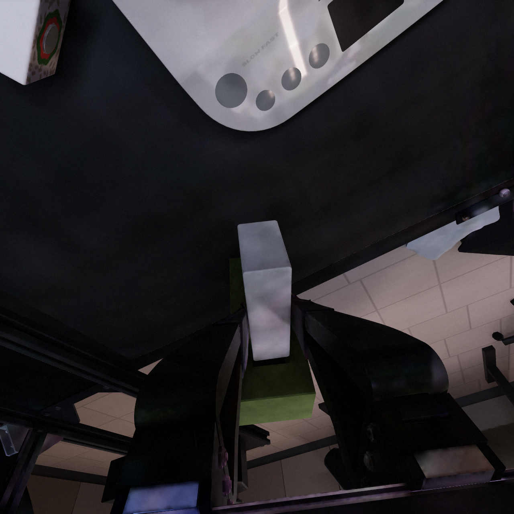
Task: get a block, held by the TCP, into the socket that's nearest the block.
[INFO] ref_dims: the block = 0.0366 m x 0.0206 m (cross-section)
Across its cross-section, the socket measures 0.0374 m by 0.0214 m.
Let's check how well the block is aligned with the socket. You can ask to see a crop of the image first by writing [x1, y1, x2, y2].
[160, 230, 360, 430]
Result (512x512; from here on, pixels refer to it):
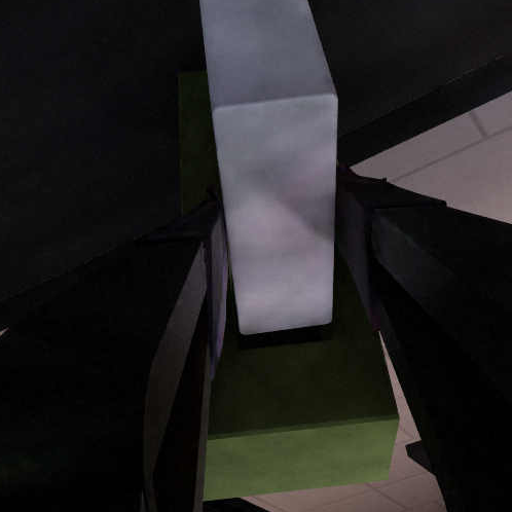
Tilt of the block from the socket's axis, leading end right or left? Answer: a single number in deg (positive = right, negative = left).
1
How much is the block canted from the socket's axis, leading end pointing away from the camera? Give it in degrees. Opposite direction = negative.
-1
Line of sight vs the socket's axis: 33°
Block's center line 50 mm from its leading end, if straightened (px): x=268, y=112
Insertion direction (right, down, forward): [0.05, 0.75, 0.66]
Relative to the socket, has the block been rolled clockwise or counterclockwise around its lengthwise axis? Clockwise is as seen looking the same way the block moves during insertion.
Counterclockwise
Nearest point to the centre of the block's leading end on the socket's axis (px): x=274, y=268
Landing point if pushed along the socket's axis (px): x=274, y=263
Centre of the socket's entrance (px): x=274, y=271
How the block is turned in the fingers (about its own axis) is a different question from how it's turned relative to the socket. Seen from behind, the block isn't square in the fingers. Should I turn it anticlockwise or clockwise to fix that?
clockwise
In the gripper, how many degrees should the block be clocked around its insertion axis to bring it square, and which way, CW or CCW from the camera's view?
2° CW
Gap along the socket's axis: 1.0 mm
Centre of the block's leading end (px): x=274, y=260
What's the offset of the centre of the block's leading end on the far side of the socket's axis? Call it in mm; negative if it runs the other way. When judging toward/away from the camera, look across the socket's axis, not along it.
2.1
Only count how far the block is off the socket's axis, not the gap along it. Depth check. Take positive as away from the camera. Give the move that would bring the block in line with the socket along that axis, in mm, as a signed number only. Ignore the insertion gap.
-2.1
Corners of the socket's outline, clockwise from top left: x=224, y=212, x=307, y=204, x=333, y=339, x=235, y=350
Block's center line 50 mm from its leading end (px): x=265, y=108
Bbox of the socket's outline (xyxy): [224, 204, 333, 350]
